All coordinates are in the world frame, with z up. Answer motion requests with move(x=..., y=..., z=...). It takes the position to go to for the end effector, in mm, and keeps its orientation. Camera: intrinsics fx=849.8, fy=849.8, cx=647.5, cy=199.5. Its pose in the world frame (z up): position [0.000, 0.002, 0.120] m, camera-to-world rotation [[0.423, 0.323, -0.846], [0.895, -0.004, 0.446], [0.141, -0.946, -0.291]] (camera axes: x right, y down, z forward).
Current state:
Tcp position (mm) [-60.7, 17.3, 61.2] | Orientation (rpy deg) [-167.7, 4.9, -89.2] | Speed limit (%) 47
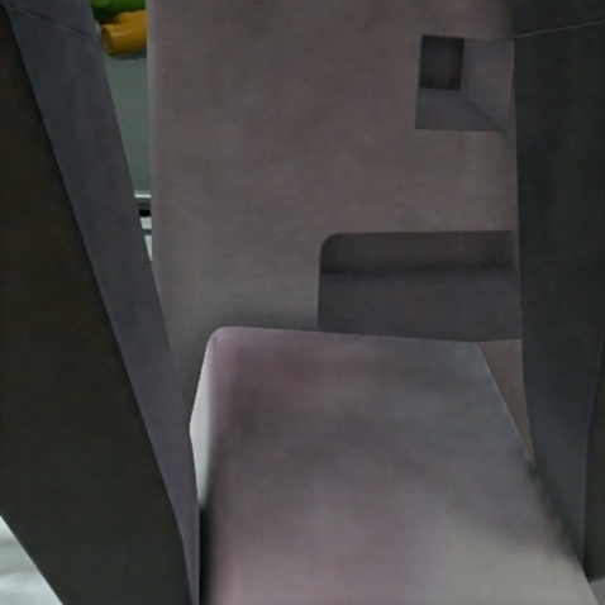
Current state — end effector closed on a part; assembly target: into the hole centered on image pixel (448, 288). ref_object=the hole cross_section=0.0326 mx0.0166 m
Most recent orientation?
[-167.7, 4.9, -89.2]

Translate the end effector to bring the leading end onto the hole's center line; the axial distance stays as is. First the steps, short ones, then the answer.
Now at [-60.7, 17.3, 61.2]
Move by [0.0, 14.5, 5.5]
x: -60.7 + 0.0 = -60.7
y: 17.3 + 14.5 = 31.8
z: 61.2 + 5.5 = 66.7
=> move(x=-60.7, y=31.8, z=66.7)
